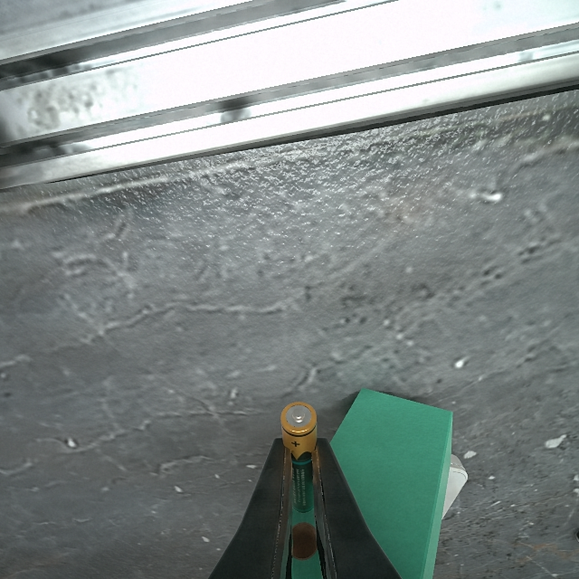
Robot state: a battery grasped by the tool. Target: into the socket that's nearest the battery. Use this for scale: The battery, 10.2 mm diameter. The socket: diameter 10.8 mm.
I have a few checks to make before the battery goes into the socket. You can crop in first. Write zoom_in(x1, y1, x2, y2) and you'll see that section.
zoom_in(160, 369, 370, 579)
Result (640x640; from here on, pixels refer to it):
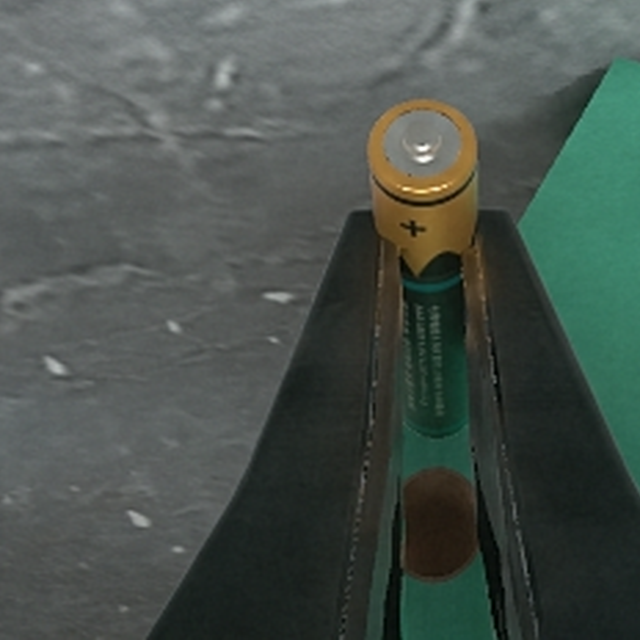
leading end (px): (435, 392)
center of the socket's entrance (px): (435, 522)
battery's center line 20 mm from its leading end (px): (430, 290)
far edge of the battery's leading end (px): (426, 346)
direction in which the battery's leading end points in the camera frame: [0.05, 0.88, 0.48]
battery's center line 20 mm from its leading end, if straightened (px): (411, 263)
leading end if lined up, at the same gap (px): (416, 431)
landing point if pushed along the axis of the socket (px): (453, 481)
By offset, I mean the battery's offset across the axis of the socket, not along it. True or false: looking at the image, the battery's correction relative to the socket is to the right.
False
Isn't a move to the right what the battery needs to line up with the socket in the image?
No
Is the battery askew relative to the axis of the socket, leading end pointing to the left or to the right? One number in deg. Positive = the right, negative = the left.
-4
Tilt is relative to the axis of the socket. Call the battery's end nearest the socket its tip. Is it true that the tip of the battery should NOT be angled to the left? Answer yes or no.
yes
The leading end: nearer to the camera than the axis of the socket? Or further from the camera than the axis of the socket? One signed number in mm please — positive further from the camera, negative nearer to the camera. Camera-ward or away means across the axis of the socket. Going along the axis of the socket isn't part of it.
3.6
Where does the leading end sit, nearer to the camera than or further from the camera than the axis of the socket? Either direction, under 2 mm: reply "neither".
further
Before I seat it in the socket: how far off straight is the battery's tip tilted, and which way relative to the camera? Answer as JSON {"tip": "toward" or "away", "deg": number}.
{"tip": "away", "deg": 10}
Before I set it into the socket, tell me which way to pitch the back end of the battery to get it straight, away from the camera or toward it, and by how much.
Away from the camera by 10°
